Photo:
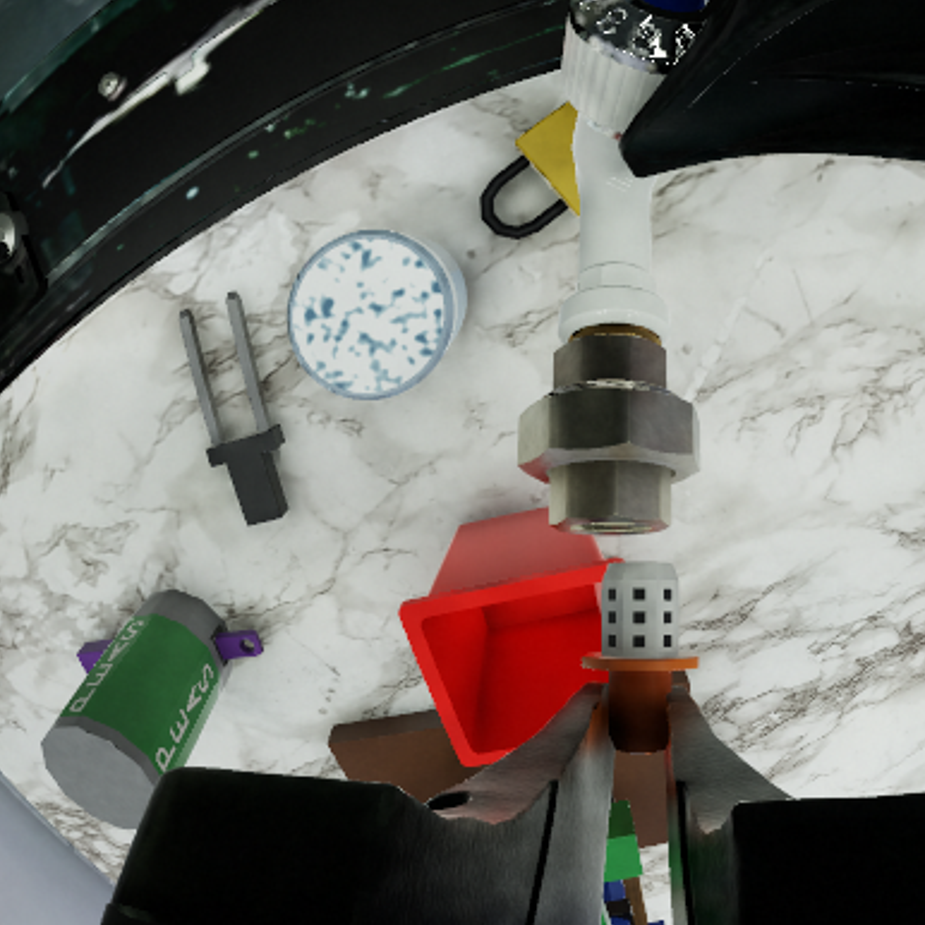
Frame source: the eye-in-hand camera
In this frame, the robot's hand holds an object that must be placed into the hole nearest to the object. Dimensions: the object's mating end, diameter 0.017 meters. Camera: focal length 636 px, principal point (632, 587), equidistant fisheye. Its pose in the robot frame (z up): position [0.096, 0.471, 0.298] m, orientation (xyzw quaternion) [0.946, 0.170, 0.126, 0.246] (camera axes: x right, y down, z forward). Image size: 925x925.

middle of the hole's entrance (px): (610, 529)
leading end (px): (641, 563)
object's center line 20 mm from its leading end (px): (640, 652)
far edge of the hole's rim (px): (611, 534)
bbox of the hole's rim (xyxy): [568, 523, 652, 534]
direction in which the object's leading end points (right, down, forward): [0.00, -1.00, 0.03]
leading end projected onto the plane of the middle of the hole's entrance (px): (640, 529)
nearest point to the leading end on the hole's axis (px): (611, 563)
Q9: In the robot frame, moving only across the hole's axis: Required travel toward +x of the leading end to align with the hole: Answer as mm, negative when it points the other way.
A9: -6.2
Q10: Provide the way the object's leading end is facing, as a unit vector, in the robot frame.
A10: [-0.25, 0.81, -0.53]
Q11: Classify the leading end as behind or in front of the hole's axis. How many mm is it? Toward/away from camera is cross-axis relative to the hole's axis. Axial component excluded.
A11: Can't tell exactly from this view: probably between 11.0 mm in front and 7.0 mm behind. A closer look or another angle would help.
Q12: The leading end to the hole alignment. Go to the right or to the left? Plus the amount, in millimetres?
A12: left, 6.8 mm
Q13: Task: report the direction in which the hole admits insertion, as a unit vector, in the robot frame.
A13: [-0.25, 0.80, -0.54]
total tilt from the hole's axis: 0.6°
